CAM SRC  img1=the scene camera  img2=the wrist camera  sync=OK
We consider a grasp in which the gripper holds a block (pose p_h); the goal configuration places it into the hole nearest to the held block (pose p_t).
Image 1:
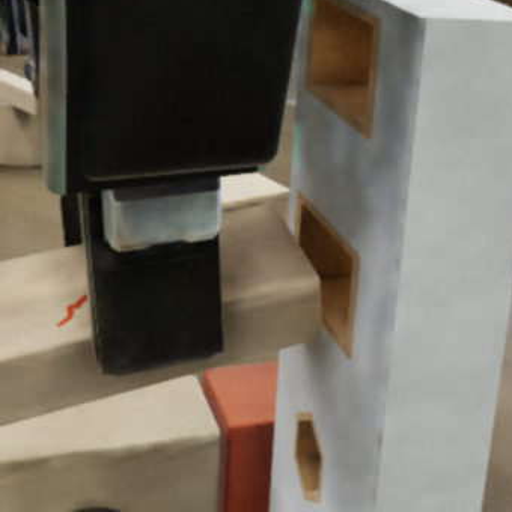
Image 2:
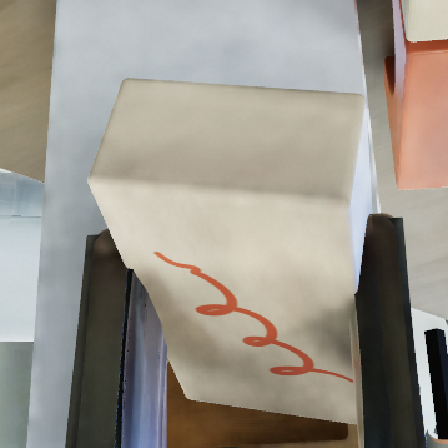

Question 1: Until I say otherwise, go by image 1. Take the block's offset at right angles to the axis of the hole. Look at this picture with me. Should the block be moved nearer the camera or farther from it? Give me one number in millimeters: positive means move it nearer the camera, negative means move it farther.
+7 mm
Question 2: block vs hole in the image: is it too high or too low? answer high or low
high
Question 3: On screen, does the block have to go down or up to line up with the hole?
Down
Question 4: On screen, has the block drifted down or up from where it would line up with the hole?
Up
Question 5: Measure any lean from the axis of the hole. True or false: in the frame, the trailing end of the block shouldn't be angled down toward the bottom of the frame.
True
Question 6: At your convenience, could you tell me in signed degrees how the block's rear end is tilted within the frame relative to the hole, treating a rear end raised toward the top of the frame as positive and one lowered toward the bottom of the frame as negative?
-10°
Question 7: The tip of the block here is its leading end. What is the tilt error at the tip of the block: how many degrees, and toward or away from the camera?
4° toward the camera
